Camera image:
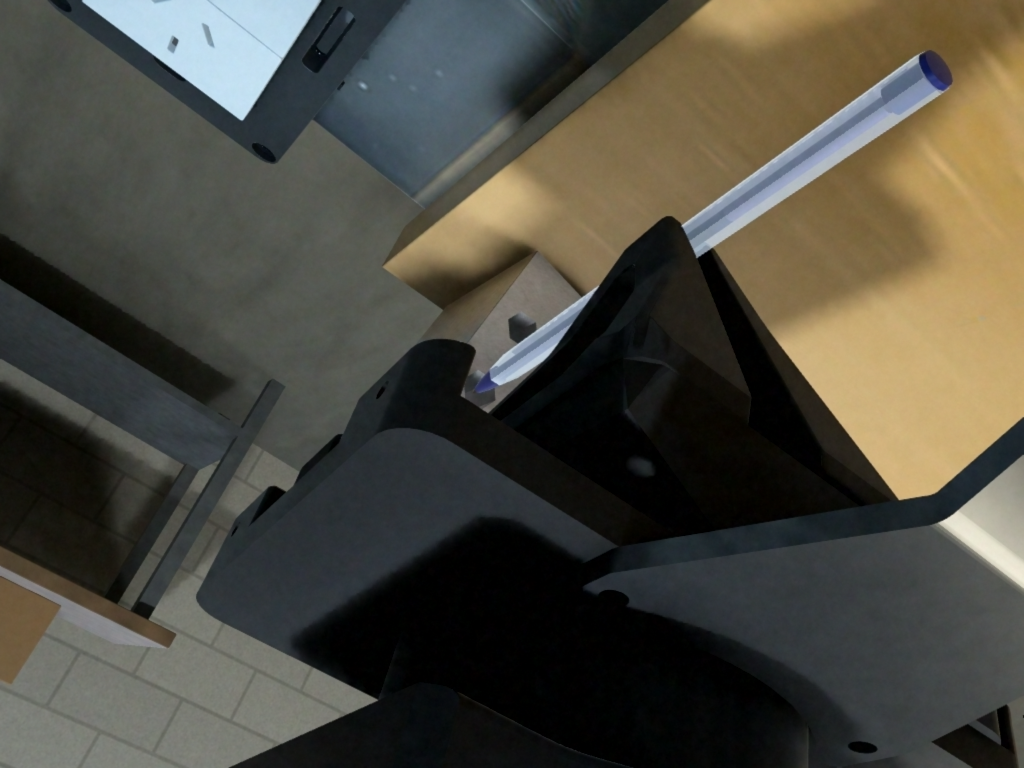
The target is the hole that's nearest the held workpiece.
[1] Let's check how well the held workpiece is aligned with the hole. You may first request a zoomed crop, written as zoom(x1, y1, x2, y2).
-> zoom(440, 340, 570, 470)
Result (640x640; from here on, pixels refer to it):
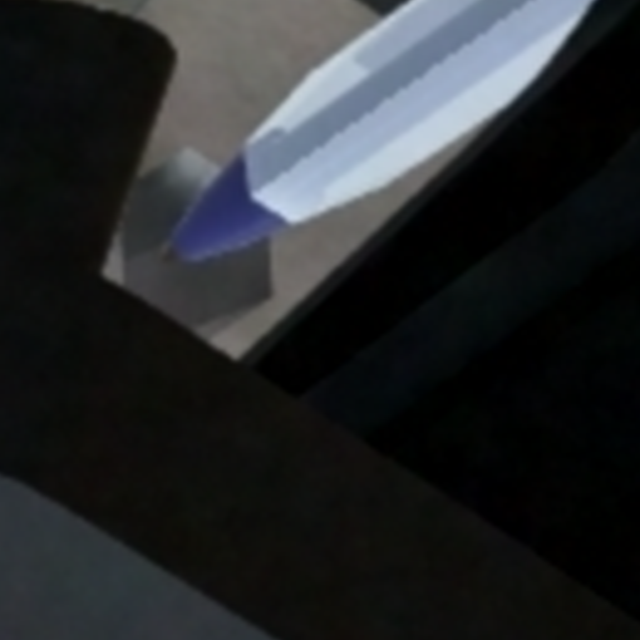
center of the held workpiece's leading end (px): (167, 256)
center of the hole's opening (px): (195, 244)
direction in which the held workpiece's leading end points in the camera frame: [-0.53, 0.35, 0.77]
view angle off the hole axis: 33.9 degrees
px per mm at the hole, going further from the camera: 14.4

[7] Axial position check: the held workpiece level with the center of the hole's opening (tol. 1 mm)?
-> yes
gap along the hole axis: 0.2 mm
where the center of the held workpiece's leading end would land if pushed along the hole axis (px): (165, 257)
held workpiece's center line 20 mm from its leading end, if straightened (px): (357, 174)

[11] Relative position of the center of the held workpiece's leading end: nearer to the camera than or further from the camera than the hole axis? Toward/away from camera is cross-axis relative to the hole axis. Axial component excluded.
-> nearer

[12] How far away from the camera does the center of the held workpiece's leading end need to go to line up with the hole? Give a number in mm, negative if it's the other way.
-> +2.2

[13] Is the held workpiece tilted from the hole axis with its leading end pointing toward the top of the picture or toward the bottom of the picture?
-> down

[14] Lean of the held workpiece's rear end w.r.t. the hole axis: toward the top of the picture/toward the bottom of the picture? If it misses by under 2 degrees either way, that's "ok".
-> up

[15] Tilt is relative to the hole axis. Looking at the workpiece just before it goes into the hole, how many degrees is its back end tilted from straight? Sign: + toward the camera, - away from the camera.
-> -3.3°

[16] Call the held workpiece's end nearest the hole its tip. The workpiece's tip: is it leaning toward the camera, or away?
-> toward
